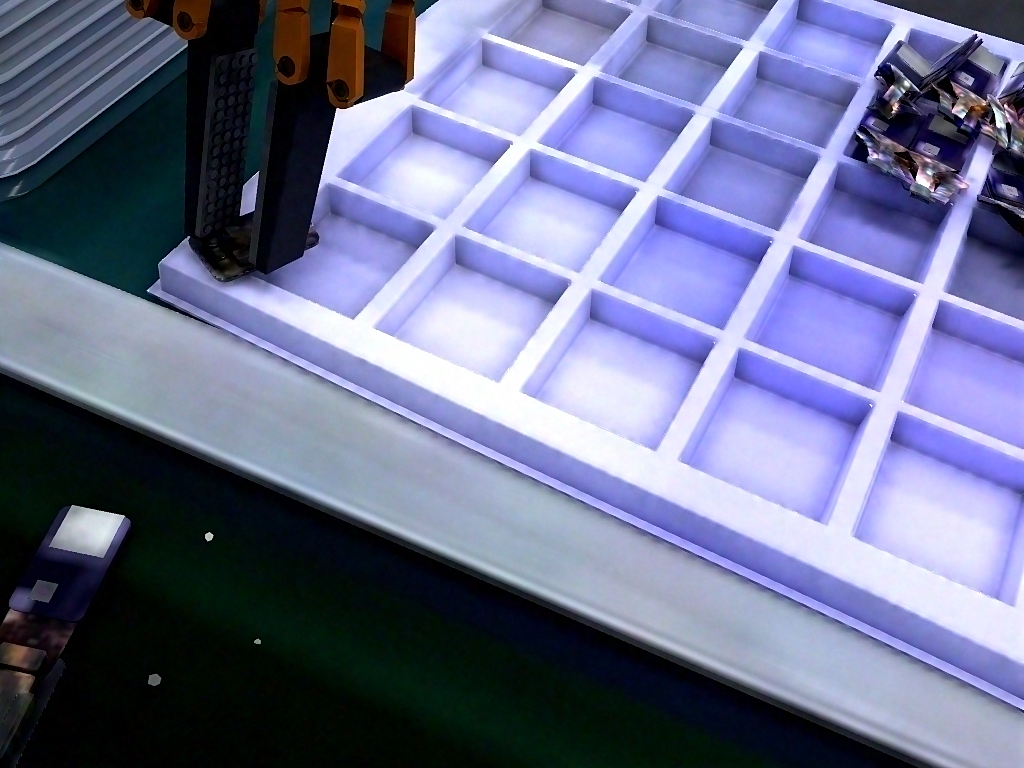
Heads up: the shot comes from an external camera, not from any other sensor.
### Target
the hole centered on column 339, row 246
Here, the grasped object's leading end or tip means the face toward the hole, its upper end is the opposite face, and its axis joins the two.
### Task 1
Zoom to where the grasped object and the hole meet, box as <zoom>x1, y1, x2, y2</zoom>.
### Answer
<zoom>40, 0, 610, 570</zoom>
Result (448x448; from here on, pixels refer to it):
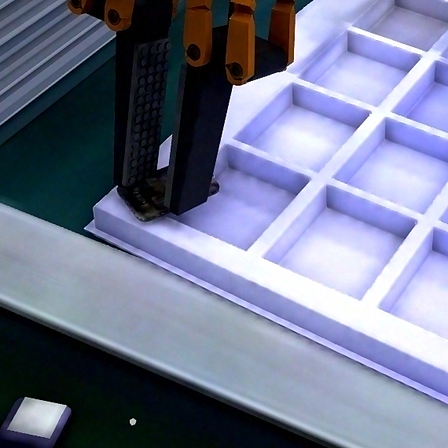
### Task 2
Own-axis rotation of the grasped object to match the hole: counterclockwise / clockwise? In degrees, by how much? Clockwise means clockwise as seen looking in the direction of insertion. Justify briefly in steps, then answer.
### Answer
Across its leading end, its midline runs from (127, 206) to (208, 174)
Matched to the hole, that would run from (140, 216) to (195, 164)
So it's rolled about 26° clockwise
Final answer: Counterclockwise, 26°
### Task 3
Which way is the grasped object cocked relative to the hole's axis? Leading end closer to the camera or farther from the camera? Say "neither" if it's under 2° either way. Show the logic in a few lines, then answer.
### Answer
If it were straight, the grasped object would be seen about 49° from end-on
It's seen about 48° from end-on
Its upper end leans 49 - 48 = 1° closer to the camera, so its leading end points farther from the camera
Final answer: neither
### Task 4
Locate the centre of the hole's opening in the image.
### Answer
(235, 193)
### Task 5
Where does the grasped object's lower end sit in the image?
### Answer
(168, 189)
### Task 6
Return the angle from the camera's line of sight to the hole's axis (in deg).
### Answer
49°
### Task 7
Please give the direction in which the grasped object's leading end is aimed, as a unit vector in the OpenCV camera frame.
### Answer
[-0.07, 0.65, 0.76]
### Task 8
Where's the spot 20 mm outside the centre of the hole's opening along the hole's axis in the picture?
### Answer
(233, 158)
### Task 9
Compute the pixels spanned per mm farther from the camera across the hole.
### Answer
1.5
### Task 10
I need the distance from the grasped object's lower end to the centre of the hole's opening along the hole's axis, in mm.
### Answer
2.1 mm
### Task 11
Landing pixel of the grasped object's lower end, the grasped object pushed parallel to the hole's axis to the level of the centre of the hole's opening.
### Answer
(169, 193)
